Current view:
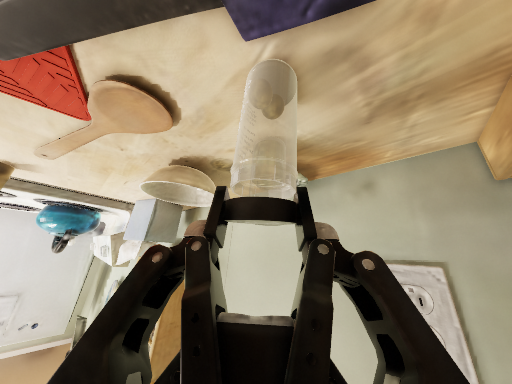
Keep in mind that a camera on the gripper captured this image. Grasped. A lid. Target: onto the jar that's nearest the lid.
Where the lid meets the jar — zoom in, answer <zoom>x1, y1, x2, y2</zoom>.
<zoom>200, 130, 320, 250</zoom>
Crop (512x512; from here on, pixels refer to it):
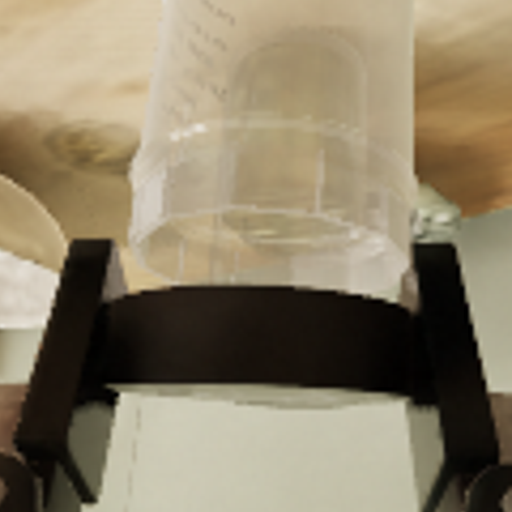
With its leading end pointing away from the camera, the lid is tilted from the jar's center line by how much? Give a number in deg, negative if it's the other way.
-7
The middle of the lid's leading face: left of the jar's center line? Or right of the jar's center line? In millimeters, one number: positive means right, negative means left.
-0.4
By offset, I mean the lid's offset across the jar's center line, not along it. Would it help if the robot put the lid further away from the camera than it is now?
No
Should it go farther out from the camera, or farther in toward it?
Farther in toward the camera, 8.3 mm.
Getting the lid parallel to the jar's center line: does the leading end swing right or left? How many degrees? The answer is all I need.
right, 1°
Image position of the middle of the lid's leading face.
(260, 314)
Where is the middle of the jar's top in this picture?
(266, 266)
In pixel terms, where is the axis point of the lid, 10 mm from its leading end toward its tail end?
(258, 374)
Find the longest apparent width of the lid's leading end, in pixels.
304 px
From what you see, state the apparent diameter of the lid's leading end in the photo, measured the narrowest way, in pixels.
52 px
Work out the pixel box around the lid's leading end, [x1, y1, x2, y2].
[109, 282, 413, 336]
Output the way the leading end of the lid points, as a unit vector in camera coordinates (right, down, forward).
[0.04, -0.97, 0.24]
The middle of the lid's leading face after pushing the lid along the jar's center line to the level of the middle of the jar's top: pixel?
(262, 282)
